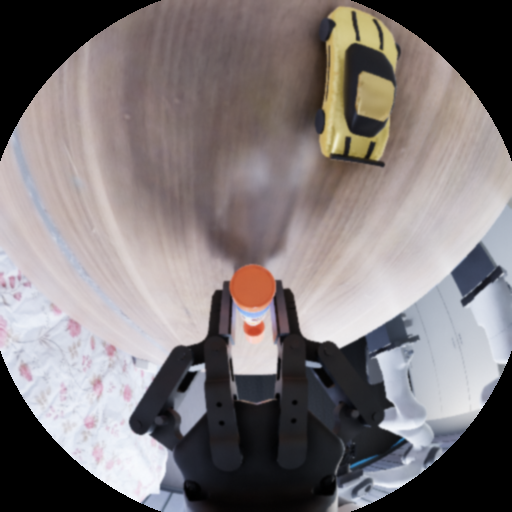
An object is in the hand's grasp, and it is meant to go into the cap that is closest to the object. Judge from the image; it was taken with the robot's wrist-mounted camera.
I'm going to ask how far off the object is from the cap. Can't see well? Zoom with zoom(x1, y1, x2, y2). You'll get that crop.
zoom(220, 240, 320, 340)
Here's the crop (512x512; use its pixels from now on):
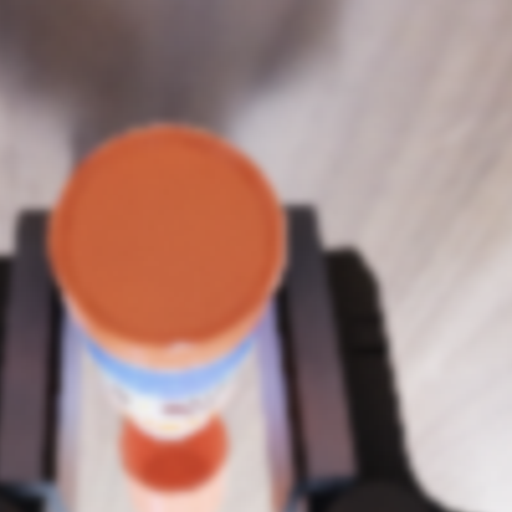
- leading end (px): (169, 389)
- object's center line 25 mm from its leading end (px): (169, 369)
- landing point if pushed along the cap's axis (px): (172, 427)
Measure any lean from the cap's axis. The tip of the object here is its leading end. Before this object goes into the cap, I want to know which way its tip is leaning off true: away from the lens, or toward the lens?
Away from the lens
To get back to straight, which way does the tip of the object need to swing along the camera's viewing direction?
Toward the camera
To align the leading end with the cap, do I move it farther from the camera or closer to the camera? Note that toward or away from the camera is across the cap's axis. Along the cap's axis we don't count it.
closer
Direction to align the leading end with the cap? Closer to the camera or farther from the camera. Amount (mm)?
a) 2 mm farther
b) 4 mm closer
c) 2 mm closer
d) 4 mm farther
b
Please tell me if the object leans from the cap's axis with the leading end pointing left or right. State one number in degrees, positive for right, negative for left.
0
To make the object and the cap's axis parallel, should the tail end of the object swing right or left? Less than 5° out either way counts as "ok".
ok
